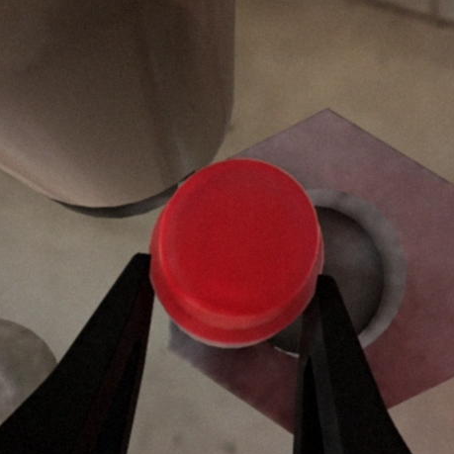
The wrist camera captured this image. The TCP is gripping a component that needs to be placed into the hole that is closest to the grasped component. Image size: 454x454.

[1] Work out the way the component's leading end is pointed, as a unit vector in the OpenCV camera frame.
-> [0.03, 0.17, 0.99]
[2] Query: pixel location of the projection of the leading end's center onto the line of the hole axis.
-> [326, 270]
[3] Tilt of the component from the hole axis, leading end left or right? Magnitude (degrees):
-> 2° left
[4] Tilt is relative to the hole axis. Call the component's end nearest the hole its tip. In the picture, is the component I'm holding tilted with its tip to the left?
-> Yes
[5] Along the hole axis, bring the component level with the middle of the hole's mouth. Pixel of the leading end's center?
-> [232, 272]
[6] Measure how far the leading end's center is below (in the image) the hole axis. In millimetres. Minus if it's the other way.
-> -0.3
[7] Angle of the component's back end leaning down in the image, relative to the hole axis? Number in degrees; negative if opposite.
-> -6
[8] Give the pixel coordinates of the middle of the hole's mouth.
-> [319, 273]
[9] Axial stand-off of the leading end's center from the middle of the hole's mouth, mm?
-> Unclear from nearly end-on: about 2 to 15 mm. A side view would settle it.
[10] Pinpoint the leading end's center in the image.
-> [232, 269]
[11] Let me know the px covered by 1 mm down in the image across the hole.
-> 4.2
